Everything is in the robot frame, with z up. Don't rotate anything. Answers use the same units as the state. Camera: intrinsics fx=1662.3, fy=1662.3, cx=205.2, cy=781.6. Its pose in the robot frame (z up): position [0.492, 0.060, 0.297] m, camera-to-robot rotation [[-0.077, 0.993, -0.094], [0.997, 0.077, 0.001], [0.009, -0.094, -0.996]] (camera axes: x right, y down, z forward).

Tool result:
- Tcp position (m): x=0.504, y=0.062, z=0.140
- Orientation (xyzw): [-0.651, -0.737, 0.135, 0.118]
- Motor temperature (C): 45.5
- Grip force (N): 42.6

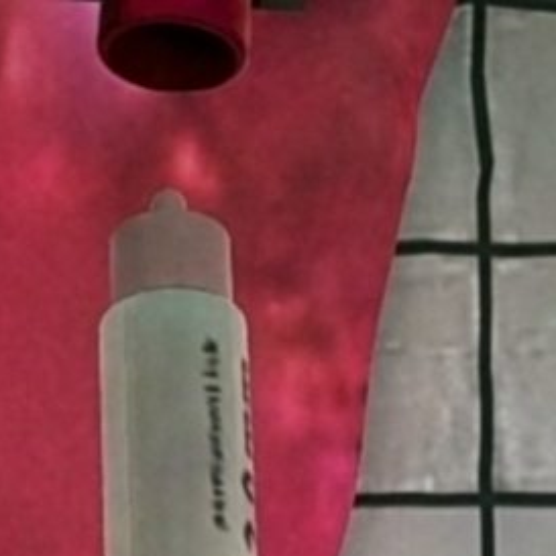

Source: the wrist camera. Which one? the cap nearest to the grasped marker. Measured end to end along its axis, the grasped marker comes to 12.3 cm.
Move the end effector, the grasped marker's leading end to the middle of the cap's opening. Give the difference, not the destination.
x=-0.016, y=-0.001, z=-0.002
